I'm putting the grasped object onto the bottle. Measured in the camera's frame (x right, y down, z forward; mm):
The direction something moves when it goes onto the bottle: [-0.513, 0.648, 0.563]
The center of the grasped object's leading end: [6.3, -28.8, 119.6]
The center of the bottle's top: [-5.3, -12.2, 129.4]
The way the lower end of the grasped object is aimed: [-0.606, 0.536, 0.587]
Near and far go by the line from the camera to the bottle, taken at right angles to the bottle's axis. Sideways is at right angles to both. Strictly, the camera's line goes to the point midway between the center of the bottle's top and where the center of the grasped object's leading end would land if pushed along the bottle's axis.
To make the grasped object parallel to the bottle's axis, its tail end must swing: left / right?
left
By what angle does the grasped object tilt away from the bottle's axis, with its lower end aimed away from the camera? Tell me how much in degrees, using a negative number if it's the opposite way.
3
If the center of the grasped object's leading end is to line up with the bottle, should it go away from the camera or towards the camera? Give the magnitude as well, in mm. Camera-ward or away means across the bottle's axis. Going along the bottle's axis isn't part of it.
3.3 mm towards
